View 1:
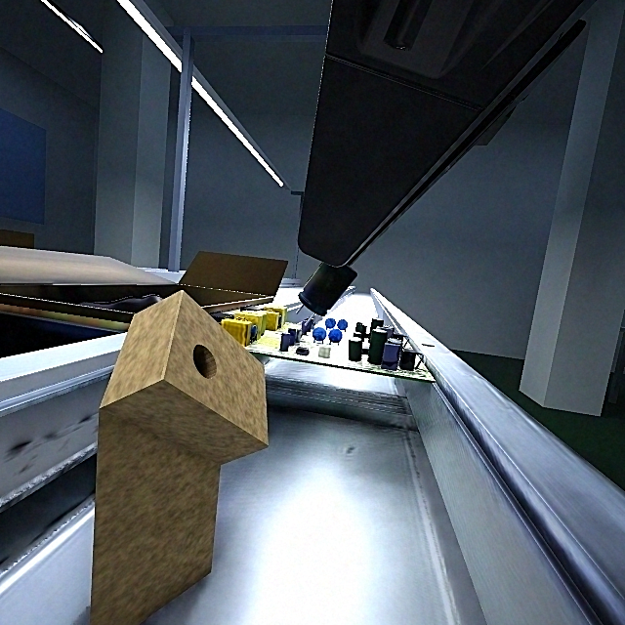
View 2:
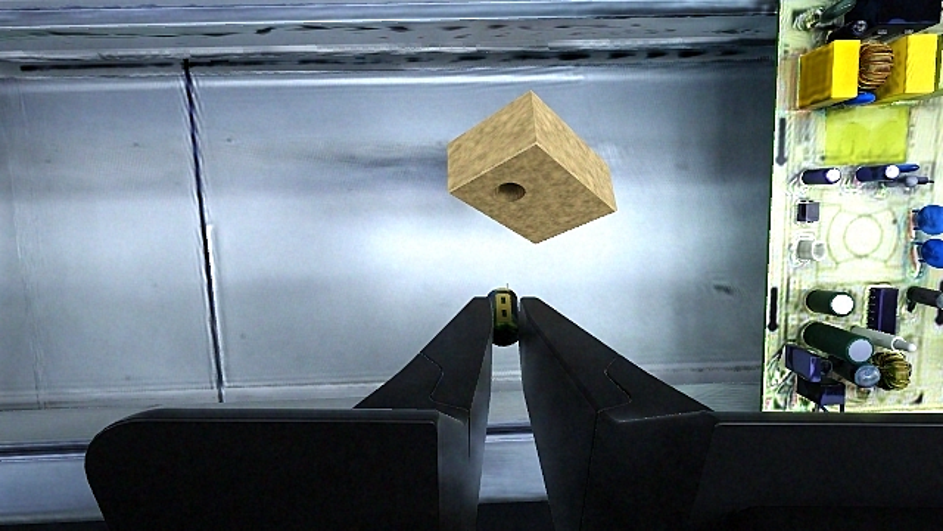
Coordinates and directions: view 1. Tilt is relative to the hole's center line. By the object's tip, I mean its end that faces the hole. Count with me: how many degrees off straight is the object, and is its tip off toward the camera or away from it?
3.1 degrees, away from the camera.
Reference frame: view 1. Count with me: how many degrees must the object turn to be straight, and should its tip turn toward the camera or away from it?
3.1 degrees, toward the camera.
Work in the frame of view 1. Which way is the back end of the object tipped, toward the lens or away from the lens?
Toward the lens
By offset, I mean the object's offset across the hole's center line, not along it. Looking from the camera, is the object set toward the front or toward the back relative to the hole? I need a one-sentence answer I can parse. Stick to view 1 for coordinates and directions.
It is set toward the front.
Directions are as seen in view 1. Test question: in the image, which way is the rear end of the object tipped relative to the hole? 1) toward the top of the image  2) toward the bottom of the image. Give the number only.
1
